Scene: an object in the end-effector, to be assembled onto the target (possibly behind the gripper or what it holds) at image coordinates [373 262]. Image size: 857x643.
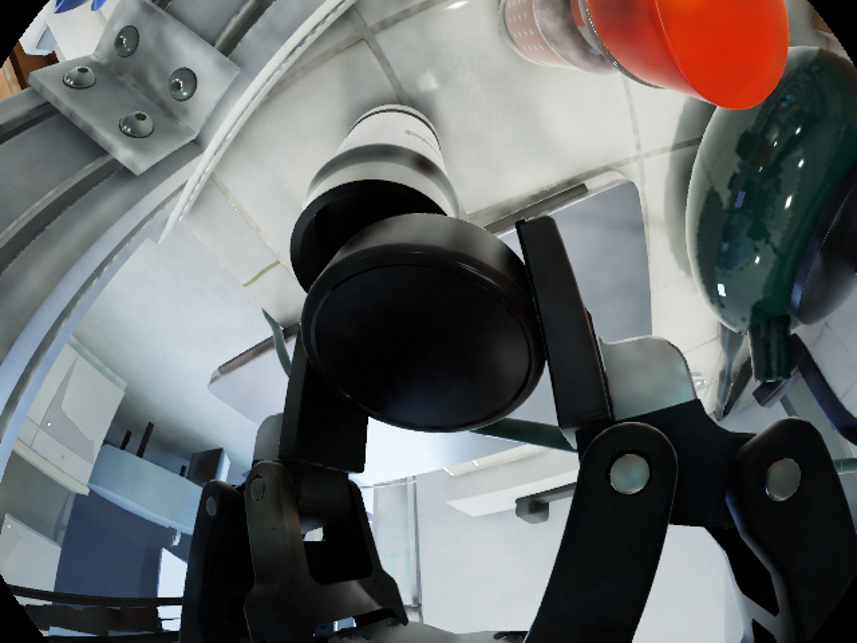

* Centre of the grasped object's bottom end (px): [428, 316]
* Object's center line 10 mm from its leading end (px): [420, 349]
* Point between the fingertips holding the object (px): [430, 279]
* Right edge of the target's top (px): [461, 266]
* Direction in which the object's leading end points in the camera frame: [0.15, -0.62, 0.77]
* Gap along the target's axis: 13.9 mm
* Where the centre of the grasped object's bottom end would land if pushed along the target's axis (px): [426, 276]
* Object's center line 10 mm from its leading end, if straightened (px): [430, 353]
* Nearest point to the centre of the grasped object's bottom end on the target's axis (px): [368, 301]

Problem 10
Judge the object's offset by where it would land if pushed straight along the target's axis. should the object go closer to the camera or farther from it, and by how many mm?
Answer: closer to the camera, 3.6 mm

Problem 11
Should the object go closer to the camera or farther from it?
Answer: Closer

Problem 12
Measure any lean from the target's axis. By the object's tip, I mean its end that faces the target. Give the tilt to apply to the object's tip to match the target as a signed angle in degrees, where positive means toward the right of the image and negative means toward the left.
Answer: -11°

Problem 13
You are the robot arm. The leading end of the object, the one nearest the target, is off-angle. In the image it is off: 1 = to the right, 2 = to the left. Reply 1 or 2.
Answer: 1

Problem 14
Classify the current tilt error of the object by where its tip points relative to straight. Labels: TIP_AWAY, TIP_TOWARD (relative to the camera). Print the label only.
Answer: TIP_AWAY

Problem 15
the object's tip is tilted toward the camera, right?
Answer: no
